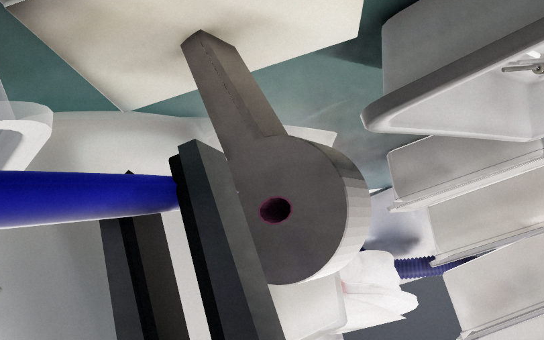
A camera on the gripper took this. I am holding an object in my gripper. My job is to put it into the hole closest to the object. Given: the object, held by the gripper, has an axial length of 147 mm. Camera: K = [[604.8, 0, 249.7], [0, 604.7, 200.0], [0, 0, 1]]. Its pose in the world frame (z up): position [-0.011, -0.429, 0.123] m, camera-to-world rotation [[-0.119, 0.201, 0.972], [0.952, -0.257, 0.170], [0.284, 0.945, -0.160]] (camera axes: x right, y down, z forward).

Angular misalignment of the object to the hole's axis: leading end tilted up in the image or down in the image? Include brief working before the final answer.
Leading end at (237, 192)
50 mm back along its center line: (148, 195)
If it were straight, that would be at (120, 185)
The difference has a component of 9.5 px down in the image
At about 5.05 px/mm, that's 9.5 / 5.05 = 1.9 mm
Its tail end leans asin(1.9 / 50) = 2° that way, so its leading end points up in the image
Answer: up

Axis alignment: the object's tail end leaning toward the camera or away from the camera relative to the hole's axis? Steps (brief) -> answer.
Leading end at (237, 192)
50 mm back along its center line: (148, 195)
If it were straight, that would be at (120, 185)
The difference has a component of 26.5 px toward the camera
At about 4.06 px/mm, that's 26.5 / 4.06 = 6.5 mm
Its tail end leans asin(6.5 / 50) = 7° that way, so its leading end points away from the camera
Answer: toward

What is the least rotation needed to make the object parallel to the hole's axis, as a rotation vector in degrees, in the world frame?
[3, -4, 6]

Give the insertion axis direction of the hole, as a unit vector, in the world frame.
[0.82, 0.58, 0.00]

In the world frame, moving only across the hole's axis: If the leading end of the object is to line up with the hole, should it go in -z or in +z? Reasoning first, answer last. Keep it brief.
Move down in the image ≈ 4.9 mm, along [0.20, -0.29, 0.94]
Move away from the camera ≈ 0.0 mm, along [0.54, -0.76, -0.35]
z: 4.9 × 0.94 + 0.0 × -0.35 = 4.6 mm
Answer: +z

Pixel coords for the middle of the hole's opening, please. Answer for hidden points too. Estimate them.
(275, 210)

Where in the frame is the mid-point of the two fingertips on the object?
(160, 171)

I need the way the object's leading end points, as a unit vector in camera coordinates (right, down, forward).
[0.33, -0.03, 0.94]

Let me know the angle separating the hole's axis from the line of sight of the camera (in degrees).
25

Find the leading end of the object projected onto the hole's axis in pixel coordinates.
(237, 210)

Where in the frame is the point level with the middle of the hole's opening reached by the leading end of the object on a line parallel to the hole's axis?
(275, 194)
